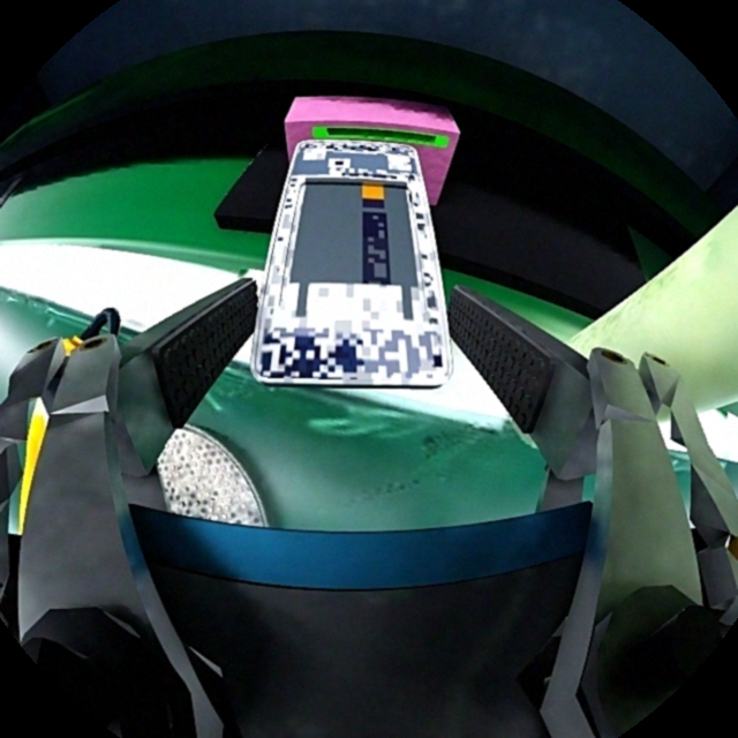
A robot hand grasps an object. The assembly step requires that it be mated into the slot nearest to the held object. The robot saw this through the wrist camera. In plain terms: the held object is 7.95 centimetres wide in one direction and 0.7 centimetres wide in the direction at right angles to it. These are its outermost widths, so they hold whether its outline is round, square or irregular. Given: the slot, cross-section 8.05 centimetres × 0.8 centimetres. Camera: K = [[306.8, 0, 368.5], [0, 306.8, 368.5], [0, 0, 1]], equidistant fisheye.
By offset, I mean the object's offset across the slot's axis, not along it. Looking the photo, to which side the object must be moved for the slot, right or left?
Right
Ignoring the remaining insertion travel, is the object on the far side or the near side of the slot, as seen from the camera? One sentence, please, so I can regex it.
It is on the near side.
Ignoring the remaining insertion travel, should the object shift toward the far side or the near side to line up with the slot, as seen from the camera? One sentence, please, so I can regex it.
It should shift toward the far side.
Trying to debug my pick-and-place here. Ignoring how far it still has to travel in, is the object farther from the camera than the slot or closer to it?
Closer
